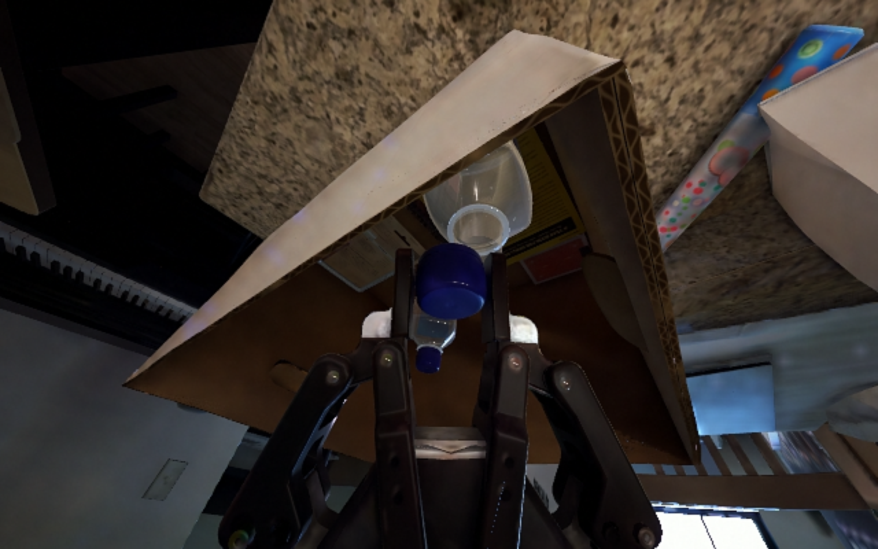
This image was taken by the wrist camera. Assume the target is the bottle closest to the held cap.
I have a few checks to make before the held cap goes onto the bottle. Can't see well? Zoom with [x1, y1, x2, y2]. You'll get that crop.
[340, 170, 520, 350]
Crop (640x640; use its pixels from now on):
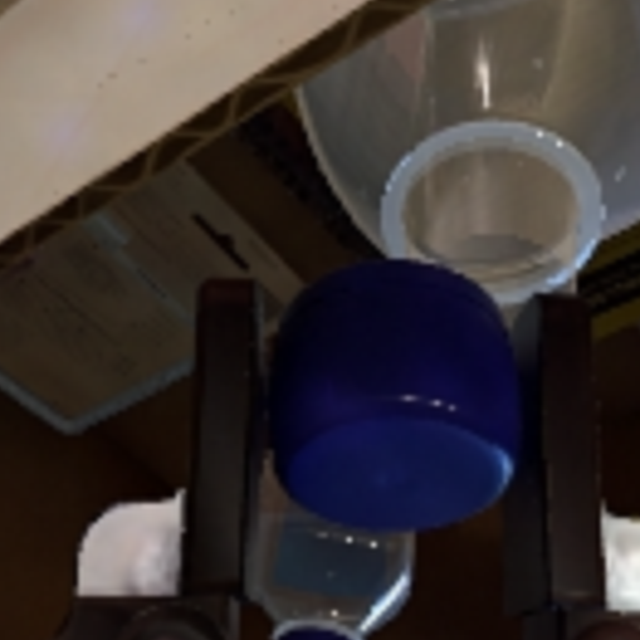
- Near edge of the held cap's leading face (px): (391, 254)
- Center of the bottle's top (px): (490, 302)
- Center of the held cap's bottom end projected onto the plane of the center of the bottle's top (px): (395, 299)
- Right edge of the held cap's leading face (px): (505, 333)

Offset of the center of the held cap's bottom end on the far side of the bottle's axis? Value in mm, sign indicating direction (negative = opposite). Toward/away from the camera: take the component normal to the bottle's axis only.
0.2

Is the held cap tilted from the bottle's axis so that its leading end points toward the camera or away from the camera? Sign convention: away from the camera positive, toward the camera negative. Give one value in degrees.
-6
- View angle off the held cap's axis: 50 degrees
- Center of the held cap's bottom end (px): (391, 336)

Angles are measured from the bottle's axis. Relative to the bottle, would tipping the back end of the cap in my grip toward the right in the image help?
No

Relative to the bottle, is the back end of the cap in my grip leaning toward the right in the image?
Yes
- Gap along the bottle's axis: 7.5 mm
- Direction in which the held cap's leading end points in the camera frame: [0.00, -0.78, 0.62]
